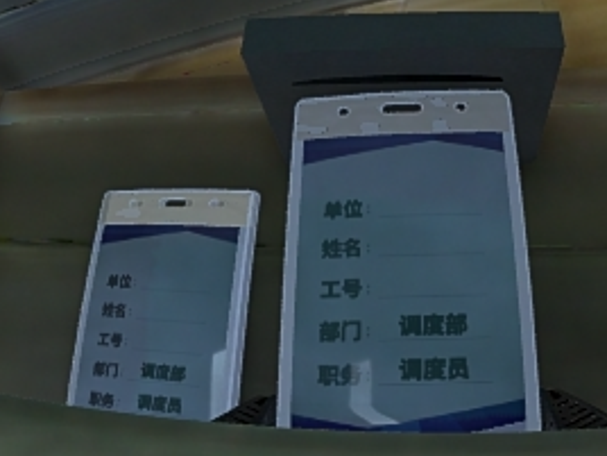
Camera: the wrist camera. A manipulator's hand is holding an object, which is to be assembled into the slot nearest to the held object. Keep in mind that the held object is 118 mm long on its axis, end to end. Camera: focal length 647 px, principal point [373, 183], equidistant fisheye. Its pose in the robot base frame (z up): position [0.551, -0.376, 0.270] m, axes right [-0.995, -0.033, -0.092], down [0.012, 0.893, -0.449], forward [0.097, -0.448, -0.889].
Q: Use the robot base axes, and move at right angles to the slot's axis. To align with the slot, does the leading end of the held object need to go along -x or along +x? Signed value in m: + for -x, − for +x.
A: -0.0020
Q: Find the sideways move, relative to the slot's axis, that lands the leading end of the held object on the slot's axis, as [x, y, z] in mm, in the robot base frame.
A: [2.0, 0.0, -0.2]
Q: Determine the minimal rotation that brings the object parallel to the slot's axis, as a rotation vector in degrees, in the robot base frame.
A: [-1, 0, -2]
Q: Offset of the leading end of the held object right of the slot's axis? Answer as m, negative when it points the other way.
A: 0.0020
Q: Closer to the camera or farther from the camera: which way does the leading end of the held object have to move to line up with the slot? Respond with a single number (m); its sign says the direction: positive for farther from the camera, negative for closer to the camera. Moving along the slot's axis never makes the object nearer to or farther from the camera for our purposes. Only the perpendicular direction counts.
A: 0.0003
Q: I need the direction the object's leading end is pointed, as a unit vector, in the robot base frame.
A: [0.03, -1.00, -0.01]
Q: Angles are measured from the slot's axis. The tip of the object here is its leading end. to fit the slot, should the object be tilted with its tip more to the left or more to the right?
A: right
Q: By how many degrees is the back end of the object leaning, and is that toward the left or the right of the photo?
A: 2°, toward the right.
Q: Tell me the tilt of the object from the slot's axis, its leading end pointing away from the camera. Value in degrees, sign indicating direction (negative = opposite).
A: 1
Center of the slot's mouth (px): [396, 78]
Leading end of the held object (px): [401, 93]
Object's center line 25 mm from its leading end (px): [403, 155]
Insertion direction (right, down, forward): [0.03, -0.89, 0.45]
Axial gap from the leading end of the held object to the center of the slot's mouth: 0.0064 m
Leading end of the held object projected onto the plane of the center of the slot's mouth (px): [401, 78]
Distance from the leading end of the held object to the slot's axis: 0.0020 m
